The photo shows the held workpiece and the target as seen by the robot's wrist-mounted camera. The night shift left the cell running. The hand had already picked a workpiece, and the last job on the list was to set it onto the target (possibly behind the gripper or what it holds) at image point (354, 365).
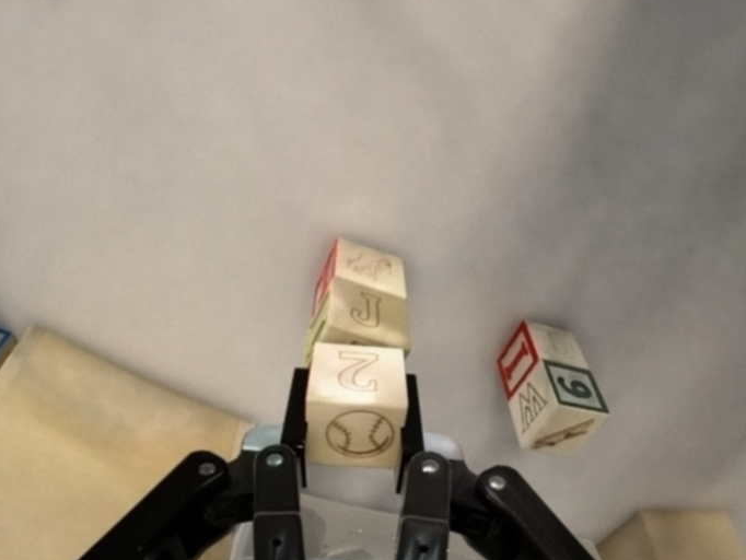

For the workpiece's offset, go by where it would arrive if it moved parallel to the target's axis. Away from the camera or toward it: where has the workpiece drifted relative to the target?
Away from it
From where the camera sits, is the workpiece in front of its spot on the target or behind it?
behind
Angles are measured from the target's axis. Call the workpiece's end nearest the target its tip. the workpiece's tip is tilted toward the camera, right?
no
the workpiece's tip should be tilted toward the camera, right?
yes
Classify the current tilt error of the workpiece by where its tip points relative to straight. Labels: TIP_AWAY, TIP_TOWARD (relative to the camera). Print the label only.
TIP_AWAY
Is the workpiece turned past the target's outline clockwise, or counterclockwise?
counterclockwise
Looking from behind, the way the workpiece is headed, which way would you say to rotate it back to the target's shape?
Clockwise.
